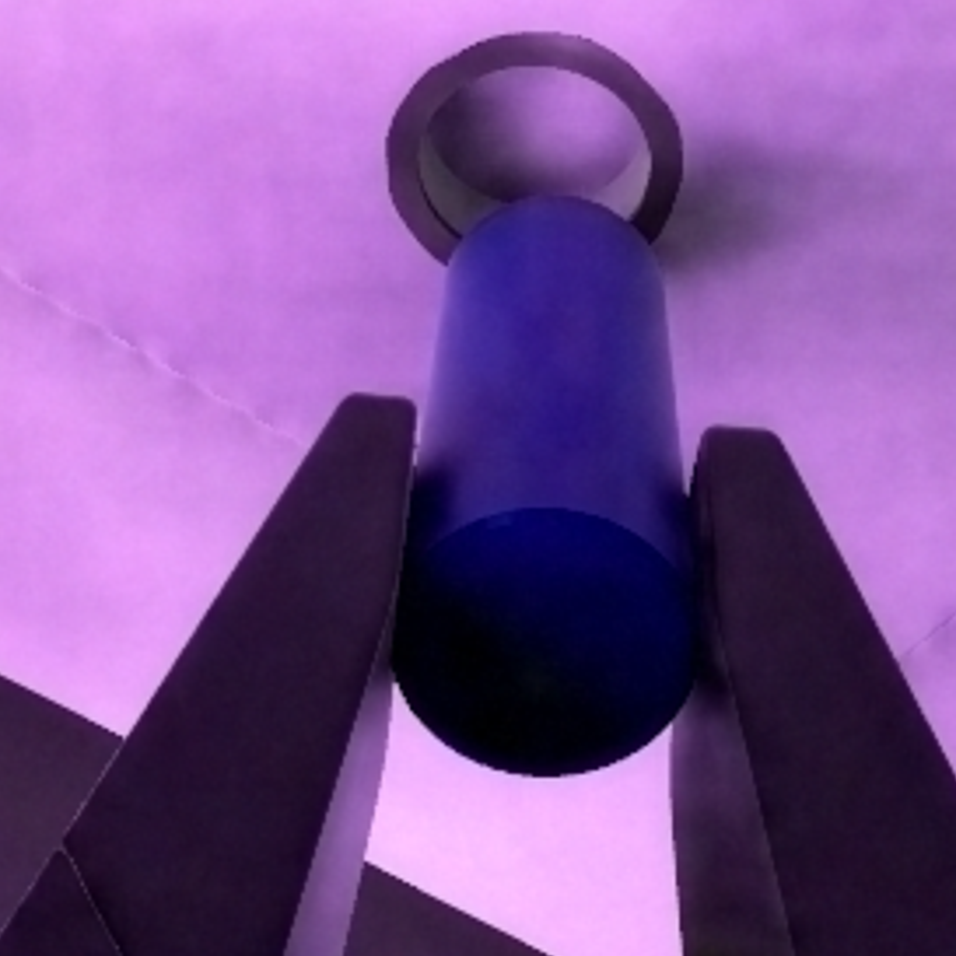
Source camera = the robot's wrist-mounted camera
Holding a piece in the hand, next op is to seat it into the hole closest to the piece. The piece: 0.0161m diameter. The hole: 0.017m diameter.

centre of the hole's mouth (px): (533, 168)
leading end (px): (553, 297)
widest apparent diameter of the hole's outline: 232 px
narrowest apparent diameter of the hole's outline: 197 px
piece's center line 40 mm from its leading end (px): (547, 563)
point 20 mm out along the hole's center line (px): (526, 330)
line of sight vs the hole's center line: 32°
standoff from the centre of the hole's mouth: 0.8 cm
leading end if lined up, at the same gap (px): (531, 225)
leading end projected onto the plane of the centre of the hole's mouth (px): (555, 239)
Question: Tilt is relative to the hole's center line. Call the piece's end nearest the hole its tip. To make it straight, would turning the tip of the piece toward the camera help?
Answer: Yes
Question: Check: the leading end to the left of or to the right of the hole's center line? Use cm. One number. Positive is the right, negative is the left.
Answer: 0.2
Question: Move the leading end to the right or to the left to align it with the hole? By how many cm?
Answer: left, 0.2 cm
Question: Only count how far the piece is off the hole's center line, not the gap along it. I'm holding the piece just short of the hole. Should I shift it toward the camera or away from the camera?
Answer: I should shift it toward the camera.
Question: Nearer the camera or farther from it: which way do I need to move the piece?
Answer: Nearer the camera.
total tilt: 14°
